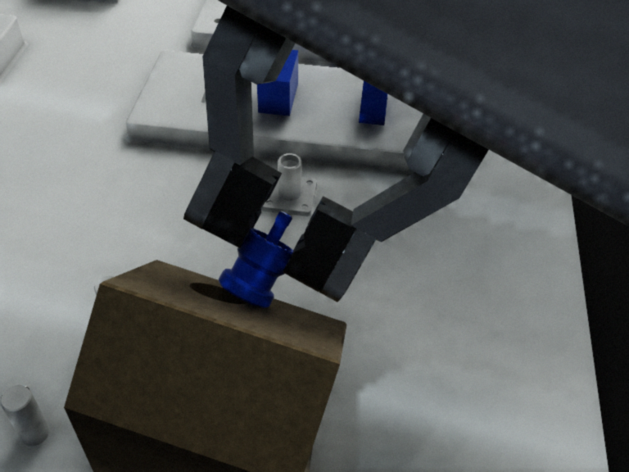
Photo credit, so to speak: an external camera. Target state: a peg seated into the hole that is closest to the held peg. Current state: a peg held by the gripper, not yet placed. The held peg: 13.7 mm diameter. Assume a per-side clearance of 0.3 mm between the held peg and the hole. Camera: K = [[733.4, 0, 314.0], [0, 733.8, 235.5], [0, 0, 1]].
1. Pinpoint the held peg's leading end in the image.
(243, 294)
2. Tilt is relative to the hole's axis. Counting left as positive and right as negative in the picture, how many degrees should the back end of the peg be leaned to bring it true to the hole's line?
10.9°
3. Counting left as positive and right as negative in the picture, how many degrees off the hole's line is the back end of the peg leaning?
-10.9°
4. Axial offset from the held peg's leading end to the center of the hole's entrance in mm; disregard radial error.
1.6 mm
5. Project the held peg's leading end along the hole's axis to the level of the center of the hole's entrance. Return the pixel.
(241, 300)
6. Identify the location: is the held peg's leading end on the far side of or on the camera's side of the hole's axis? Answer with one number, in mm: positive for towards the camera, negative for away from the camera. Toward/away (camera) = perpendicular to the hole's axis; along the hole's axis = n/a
+0.5
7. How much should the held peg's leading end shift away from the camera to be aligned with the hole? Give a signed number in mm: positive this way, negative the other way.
+0.5
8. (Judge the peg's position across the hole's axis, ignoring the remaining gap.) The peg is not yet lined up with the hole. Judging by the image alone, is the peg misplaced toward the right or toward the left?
Toward the right
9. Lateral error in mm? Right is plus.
5.6 mm
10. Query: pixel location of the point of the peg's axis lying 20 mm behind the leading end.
(283, 220)
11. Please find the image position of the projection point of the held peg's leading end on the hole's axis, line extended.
(220, 286)
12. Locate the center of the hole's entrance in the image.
(218, 293)
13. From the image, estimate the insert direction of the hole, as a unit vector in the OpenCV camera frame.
[-0.30, 0.95, 0.11]
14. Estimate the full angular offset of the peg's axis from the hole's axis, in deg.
10.9°
